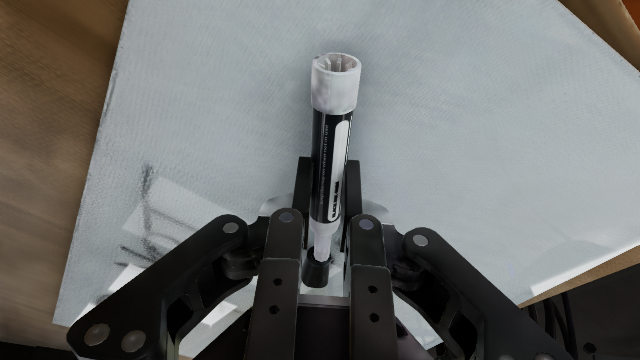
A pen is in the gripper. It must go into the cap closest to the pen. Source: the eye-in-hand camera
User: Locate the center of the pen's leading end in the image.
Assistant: [321, 255]

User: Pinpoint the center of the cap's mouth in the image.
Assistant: [319, 255]

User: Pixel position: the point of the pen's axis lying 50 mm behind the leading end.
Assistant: [326, 195]

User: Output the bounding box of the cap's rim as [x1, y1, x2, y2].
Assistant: [311, 248, 327, 262]

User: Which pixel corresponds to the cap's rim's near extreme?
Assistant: [317, 261]

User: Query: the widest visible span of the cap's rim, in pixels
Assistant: 16 px

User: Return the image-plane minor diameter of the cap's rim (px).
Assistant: 13 px

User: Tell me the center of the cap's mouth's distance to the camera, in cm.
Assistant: 23.5 cm

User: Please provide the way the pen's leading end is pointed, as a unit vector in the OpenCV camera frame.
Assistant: [-0.04, 0.73, 0.68]

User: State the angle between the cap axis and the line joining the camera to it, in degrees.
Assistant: 36°

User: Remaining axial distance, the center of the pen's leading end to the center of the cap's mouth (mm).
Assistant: 10.0 mm

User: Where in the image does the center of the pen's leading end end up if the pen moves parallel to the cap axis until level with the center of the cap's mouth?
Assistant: [319, 265]

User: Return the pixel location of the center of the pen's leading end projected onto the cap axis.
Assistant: [321, 245]

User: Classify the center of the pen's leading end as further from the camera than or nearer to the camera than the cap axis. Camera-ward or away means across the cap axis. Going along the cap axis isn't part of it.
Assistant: Nearer

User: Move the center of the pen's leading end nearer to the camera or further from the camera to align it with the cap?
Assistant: Further

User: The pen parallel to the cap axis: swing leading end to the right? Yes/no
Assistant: No

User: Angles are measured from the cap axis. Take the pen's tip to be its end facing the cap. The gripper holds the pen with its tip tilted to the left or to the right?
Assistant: The tip is tilted to the right.
